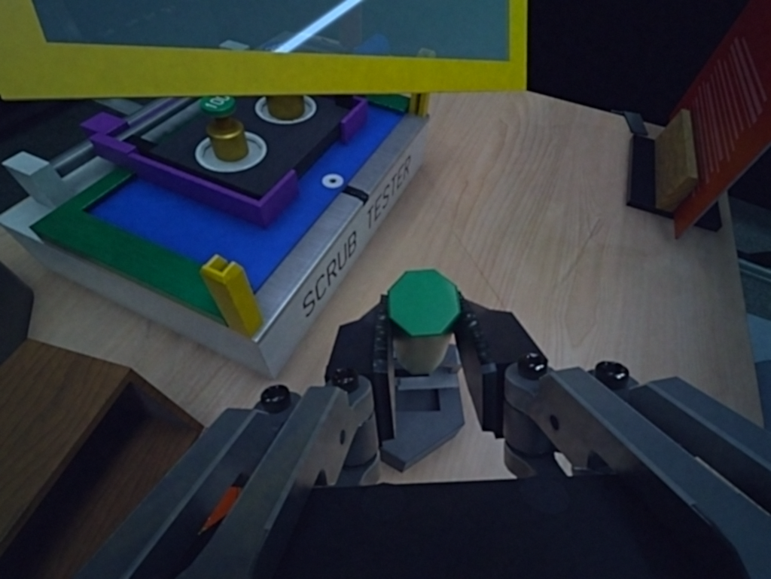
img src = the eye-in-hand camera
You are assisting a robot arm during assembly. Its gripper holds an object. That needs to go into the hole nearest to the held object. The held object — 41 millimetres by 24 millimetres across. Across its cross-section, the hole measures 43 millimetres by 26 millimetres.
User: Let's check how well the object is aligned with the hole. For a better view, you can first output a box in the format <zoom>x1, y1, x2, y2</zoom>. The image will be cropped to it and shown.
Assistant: <zoom>230, 130, 560, 460</zoom>
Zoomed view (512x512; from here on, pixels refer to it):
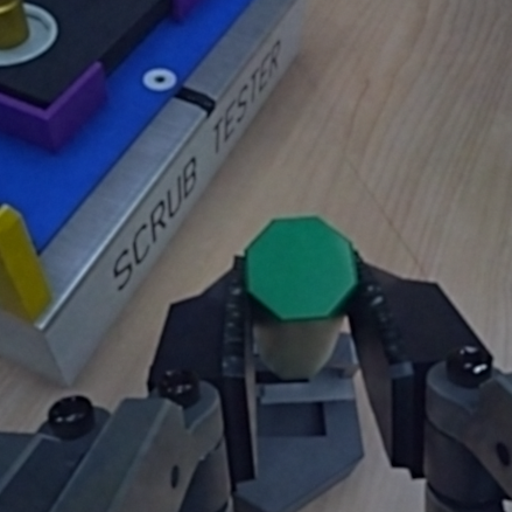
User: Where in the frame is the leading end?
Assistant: (294, 369)
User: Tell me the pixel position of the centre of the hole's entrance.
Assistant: (267, 402)
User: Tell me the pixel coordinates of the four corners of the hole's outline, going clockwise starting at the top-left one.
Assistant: (210, 371), (319, 370), (327, 436), (210, 437)
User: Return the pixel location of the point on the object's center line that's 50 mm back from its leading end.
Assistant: (296, 340)
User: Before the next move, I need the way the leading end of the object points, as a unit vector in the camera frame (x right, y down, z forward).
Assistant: [0.07, 0.36, 0.93]
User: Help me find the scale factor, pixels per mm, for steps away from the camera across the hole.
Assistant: 2.5
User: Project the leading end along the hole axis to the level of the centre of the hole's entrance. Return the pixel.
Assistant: (288, 388)
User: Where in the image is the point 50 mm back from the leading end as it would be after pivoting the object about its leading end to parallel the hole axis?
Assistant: (316, 297)
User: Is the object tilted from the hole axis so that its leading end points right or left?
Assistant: Right
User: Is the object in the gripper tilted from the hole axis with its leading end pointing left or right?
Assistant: Right
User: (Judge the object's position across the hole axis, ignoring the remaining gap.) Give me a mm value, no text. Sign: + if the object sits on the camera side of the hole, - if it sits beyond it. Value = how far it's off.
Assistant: -8.3
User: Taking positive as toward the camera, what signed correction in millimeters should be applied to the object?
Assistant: +8.3 mm
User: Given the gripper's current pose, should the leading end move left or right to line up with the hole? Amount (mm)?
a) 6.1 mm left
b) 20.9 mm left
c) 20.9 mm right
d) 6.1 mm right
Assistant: a
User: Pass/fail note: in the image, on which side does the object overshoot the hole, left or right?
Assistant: Right
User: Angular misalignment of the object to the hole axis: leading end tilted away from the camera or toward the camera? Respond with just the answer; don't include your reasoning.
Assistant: Away
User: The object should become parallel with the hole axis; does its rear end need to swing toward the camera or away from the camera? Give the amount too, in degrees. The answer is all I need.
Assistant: Away, 17°
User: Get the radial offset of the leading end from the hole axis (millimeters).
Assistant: 10.3 mm
